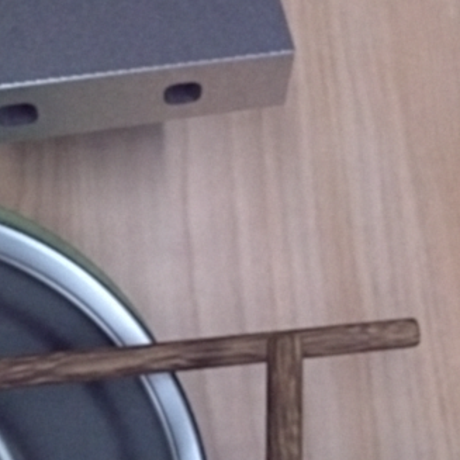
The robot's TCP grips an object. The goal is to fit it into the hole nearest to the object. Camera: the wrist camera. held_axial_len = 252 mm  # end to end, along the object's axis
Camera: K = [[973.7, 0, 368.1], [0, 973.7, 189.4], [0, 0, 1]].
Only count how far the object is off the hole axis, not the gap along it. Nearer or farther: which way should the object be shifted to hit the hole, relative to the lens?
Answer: Farther

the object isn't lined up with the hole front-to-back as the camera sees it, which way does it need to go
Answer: back, away from the camera

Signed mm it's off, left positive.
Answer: -9.6 mm

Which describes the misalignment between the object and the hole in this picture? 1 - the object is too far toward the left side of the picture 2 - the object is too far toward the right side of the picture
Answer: 2

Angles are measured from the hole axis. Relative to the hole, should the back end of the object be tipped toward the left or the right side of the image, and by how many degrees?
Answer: Toward the right side, 14 degrees

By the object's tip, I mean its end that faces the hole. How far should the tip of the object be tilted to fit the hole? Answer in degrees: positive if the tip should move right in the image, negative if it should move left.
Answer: -14°
